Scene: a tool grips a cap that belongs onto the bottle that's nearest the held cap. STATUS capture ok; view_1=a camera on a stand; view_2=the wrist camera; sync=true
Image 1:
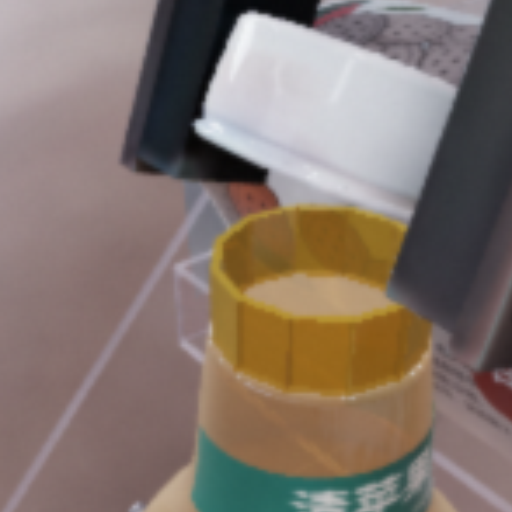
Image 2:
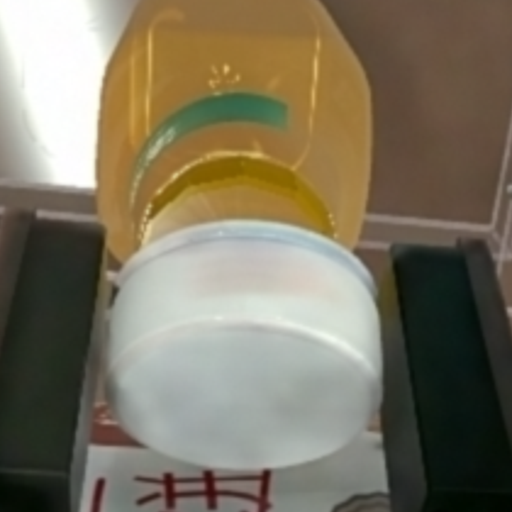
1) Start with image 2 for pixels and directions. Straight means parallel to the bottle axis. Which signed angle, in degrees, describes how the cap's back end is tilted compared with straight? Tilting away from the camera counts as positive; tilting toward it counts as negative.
+29.9°
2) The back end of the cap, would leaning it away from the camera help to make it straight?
No
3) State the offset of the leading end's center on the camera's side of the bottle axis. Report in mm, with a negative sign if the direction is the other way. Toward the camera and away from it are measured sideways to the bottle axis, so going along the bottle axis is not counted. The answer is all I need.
0.1
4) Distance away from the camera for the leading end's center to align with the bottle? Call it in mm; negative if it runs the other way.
0.1
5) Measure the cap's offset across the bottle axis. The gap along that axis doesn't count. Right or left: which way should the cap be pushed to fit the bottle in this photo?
It should be pushed to the left.
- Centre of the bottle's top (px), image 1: (322, 257)
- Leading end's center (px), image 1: (322, 180)
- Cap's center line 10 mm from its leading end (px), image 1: (351, 112)
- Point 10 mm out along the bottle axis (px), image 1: (325, 196)
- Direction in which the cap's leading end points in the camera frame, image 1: [-0.36, 0.90, 0.26]
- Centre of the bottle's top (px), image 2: (238, 276)
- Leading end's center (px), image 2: (244, 306)
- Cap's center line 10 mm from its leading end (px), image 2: (243, 362)
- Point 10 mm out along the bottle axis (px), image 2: (239, 301)
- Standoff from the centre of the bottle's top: 12.3 mm
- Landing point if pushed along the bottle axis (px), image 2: (243, 275)
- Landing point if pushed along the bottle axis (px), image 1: (317, 256)
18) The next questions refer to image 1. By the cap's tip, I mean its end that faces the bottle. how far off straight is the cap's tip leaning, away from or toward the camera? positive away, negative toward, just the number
-22.7°
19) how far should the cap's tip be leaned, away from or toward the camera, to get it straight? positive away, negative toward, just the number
+22.7°
